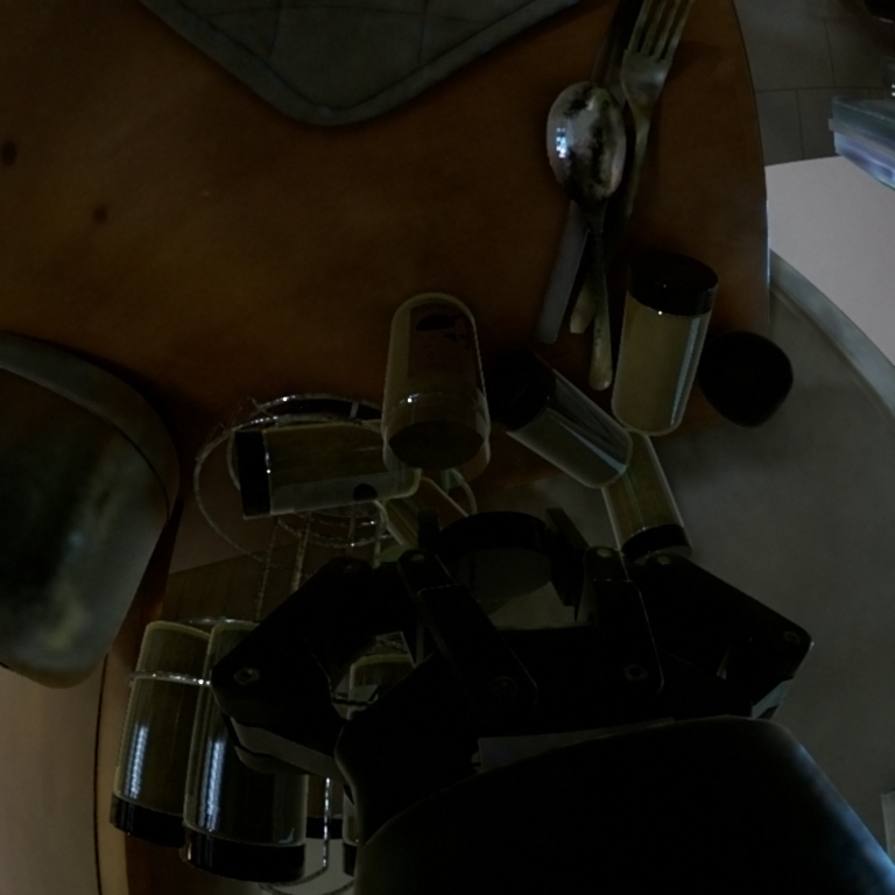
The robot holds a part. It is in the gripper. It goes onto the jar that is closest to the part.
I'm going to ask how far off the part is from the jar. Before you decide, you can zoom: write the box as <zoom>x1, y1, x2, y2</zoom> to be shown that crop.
<zoom>290, 340, 600, 650</zoom>
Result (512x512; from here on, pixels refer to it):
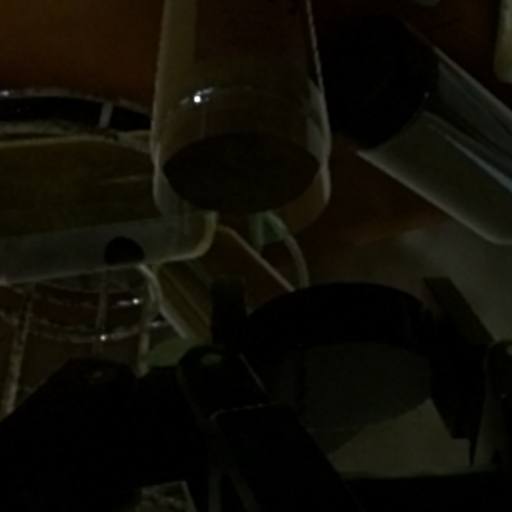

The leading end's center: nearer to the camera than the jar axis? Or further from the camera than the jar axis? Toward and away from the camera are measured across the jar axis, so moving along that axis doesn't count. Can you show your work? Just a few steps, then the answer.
Leading end at [336, 337], jar at [241, 165]
Gap along the axis ≈ 37.2 mm
Pushed straight on, it lands at [322, 208]
Its miss has a component of 49.6 px further from the camera
Scale that way ≈ 2.68 px/mm
Offset = 49.6 / 2.68 = 18.5 mm
=> Further

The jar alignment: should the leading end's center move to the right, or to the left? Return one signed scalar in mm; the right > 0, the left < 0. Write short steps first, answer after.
Leading end at [336, 337], jar at [241, 165]
Gap along the axis ≈ 37.2 mm
Pushed straight on, it lands at [322, 208]
Its miss has a component of 77.2 px to the right
Scale that way ≈ 4.11 px/mm
Offset = 77.2 / 4.11 = 18.8 mm
=> -18.8

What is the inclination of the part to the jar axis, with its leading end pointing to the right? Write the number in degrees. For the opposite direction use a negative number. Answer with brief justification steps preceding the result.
Leading end at [336, 337]
10 mm back along its center line: [340, 376]
If it were straight, that would be at [341, 377]
The difference has a component of 1.1 px to the left
At about 4.63 px/mm, that's 1.1 / 4.63 = 0.2 mm
Its rear end leans asin(0.2 / 10) = 1° that way, so its leading end points to the right
=> 1

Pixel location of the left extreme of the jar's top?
[162, 171]

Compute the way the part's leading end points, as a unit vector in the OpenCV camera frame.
[-0.01, -0.73, 0.68]

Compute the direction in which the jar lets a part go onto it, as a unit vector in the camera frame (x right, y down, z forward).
[-0.04, -0.75, 0.66]

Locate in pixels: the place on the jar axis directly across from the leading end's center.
[245, 300]
